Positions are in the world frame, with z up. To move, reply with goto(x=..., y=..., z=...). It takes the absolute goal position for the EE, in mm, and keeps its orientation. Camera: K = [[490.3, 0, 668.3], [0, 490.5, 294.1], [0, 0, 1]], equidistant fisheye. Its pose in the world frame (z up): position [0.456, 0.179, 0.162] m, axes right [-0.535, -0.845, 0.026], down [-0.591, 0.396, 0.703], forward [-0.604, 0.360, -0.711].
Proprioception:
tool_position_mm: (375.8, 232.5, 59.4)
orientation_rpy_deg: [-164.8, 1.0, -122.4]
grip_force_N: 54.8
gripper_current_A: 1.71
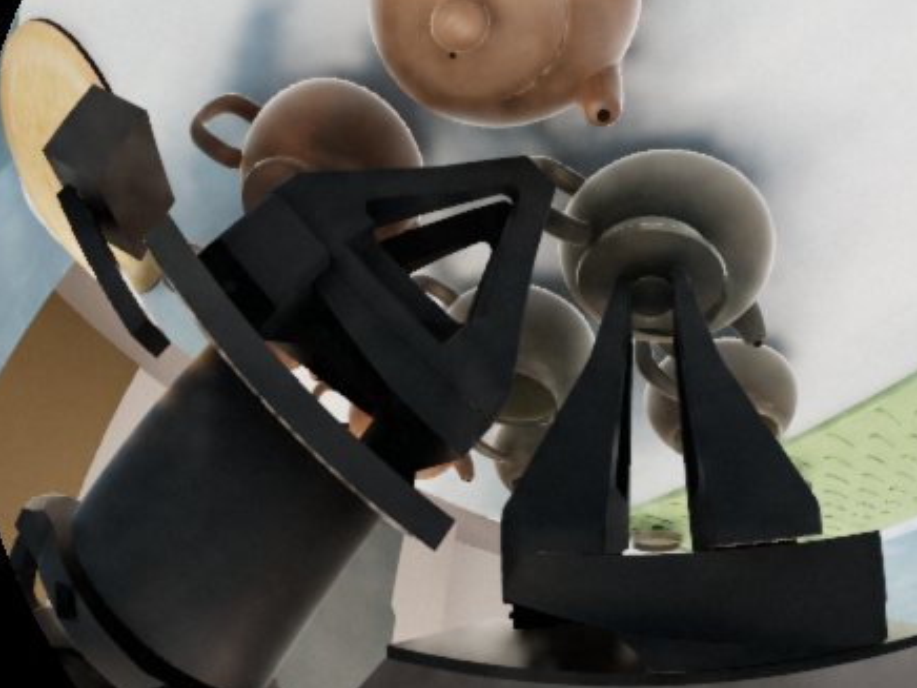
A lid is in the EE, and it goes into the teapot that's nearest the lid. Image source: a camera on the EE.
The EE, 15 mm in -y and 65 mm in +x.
goto(x=440.8, y=217.5, z=59.4)

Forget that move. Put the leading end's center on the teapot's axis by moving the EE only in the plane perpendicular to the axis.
goto(x=356.1, y=238.9, z=59.4)
